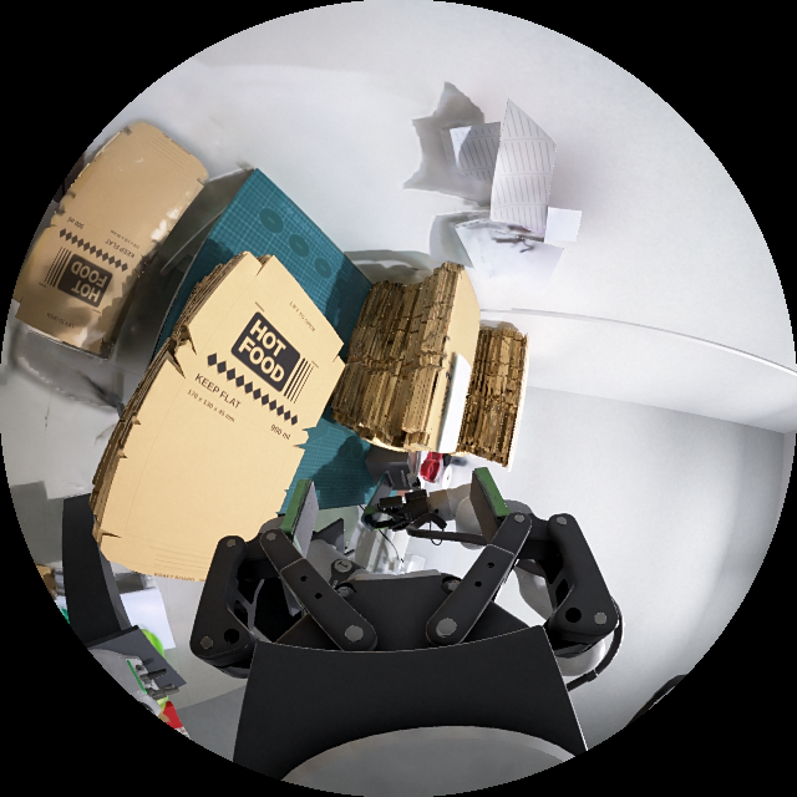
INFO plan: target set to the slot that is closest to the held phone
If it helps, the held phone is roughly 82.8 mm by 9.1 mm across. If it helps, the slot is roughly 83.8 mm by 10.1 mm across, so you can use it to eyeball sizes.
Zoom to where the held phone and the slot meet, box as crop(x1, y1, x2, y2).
crop(310, 460, 440, 590)
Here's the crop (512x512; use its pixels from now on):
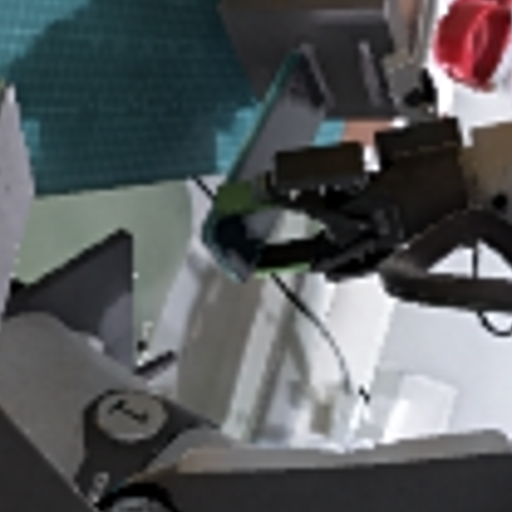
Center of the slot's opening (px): x=317, y=75
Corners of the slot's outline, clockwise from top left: x=298, y=42, x=311, y=42, x=334, y=105, x=322, y=105
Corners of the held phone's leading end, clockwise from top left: x=295, y=47, x=306, y=50, x=329, y=102, x=318, y=100
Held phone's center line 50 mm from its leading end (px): x=286, y=128
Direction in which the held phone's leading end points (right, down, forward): [0.36, -0.63, 0.69]

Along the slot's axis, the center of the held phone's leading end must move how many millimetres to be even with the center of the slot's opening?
Unclear from this far: probably 0 to 74 mm. A closer look would help.
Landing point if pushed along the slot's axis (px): x=313, y=73

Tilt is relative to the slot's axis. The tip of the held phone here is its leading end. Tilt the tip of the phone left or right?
Left

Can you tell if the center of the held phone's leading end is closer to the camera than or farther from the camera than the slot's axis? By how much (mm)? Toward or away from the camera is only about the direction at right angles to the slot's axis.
Hard to tell from this view: somewhere between 10.0 mm closer and 18.0 mm farther. I'd look again from closer, or from another side.

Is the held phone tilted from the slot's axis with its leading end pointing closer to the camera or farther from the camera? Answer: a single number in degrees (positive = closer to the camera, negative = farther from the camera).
5.3
